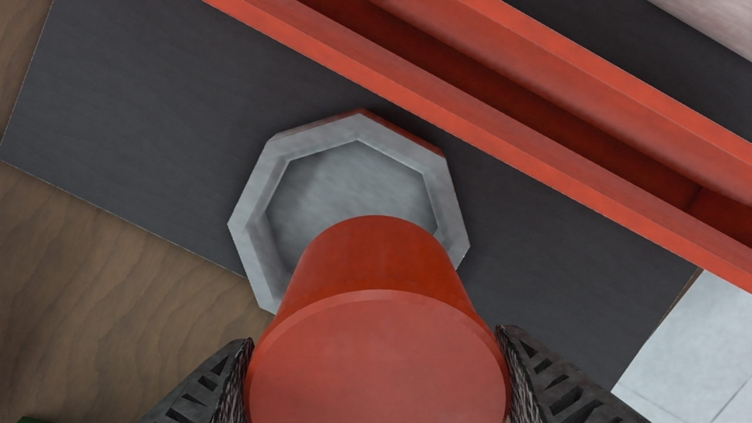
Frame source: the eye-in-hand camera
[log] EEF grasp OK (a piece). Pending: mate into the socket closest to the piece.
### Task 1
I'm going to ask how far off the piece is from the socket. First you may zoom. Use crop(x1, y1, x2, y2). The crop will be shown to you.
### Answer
crop(210, 23, 610, 423)
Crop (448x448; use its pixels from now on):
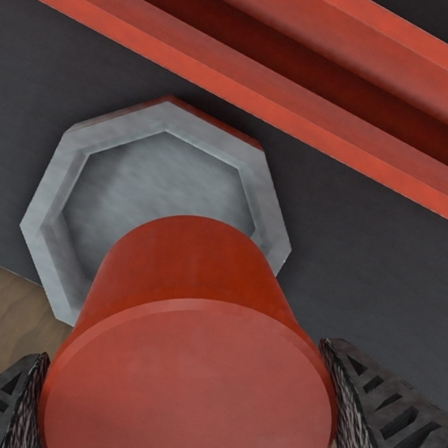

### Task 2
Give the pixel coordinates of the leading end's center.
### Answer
(184, 296)

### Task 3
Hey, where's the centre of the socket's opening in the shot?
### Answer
(155, 237)

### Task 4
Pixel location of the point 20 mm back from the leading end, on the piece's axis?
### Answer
(186, 365)

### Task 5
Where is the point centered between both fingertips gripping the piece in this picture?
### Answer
(184, 352)

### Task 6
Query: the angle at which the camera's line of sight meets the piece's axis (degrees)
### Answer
32

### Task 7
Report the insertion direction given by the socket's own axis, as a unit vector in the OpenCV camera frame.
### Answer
[0.00, -0.26, 0.97]

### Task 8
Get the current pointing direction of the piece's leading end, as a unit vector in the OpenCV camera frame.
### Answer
[-0.02, -0.42, 0.91]

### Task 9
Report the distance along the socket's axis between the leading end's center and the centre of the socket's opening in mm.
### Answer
26.0 mm

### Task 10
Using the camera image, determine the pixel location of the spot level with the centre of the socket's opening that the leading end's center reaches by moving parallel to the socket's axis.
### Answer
(185, 250)

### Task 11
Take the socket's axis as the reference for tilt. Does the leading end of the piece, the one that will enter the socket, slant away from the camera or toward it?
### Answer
toward

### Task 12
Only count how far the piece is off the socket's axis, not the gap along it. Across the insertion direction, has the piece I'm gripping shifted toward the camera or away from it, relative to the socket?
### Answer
It has shifted away from the camera.

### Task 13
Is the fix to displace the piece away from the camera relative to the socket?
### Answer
No

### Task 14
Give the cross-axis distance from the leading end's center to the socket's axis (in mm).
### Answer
7.0

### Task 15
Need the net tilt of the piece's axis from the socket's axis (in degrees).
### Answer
10
